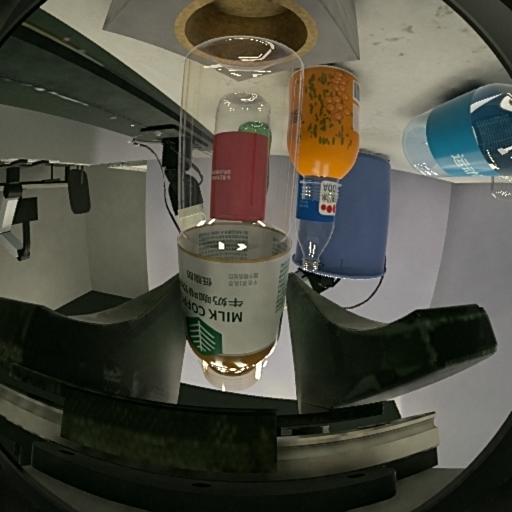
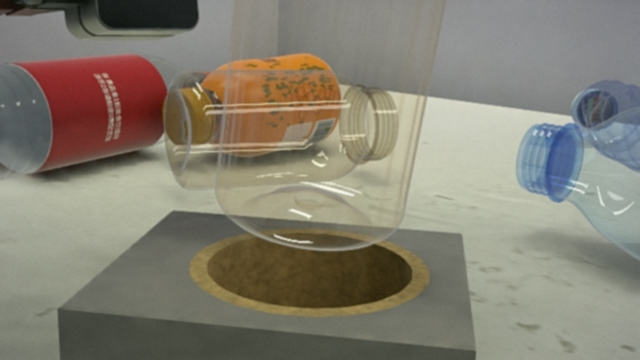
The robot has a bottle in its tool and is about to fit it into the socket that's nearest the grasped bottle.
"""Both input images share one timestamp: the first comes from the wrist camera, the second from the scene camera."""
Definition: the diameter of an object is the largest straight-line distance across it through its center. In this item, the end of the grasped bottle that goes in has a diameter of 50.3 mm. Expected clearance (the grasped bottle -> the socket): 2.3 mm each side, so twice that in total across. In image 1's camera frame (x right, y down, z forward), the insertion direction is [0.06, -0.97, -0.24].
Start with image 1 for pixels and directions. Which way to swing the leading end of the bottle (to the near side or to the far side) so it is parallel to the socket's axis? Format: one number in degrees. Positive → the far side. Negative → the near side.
+9
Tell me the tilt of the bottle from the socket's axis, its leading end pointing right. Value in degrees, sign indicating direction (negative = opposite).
0
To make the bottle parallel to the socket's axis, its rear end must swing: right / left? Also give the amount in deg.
0 deg
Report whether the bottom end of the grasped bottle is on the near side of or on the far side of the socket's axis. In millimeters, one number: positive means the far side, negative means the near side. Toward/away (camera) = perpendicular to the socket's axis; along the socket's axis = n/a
-2.4
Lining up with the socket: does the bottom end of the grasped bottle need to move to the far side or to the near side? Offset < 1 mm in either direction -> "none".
Far side
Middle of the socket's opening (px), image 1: (245, 34)
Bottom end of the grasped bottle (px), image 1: (244, 54)
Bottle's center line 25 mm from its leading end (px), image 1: (241, 106)
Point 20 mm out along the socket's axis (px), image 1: (242, 69)
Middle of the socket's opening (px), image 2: (310, 265)
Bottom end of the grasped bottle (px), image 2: (307, 217)
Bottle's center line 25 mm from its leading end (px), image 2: (320, 129)
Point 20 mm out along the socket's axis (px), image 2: (312, 194)
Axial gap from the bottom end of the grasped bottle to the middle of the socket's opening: 12.9 mm
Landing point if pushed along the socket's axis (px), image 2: (305, 263)
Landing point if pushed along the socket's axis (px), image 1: (246, 32)
